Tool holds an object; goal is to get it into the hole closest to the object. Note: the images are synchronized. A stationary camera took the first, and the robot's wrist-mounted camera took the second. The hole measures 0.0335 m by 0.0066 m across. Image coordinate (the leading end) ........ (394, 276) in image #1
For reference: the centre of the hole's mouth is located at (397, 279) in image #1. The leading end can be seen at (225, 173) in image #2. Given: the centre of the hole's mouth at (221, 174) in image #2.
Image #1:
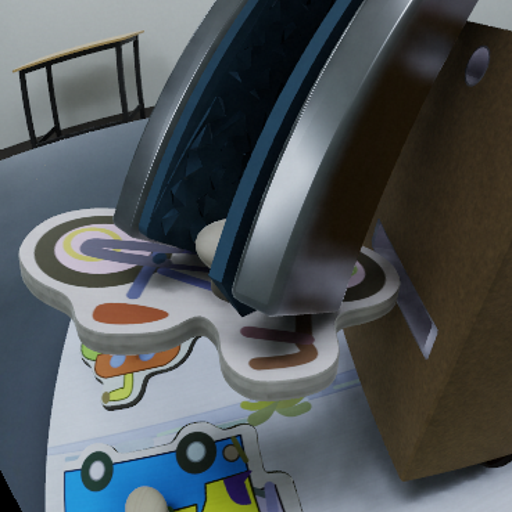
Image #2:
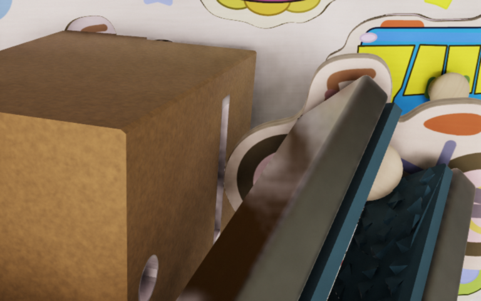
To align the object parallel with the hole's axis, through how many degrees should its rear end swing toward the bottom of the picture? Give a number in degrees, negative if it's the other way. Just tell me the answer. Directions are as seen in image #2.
-1

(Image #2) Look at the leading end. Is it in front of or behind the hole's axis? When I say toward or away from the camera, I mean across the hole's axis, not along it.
In front

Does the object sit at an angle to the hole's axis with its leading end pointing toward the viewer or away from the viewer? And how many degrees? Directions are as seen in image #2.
Toward, 1°
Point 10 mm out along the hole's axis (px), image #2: (262, 180)
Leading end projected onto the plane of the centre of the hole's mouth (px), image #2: (219, 172)

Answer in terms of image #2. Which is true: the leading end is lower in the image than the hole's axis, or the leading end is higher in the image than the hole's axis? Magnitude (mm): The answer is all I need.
Higher, 0.3 mm
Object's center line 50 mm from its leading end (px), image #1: (132, 251)
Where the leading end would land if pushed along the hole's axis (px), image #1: (400, 276)
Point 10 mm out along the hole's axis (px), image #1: (349, 277)
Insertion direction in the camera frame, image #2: [-0.98, -0.14, 0.17]

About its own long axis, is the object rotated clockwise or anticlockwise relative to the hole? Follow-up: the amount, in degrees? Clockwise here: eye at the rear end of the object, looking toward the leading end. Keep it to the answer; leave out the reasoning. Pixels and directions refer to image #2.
Anticlockwise, 9°

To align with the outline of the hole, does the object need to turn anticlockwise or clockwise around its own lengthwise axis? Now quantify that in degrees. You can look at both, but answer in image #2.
Clockwise, 9°

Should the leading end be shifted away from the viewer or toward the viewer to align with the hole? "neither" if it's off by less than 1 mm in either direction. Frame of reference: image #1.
Away

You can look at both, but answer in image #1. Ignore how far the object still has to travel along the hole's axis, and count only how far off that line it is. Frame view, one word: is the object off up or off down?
up

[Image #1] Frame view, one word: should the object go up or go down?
down
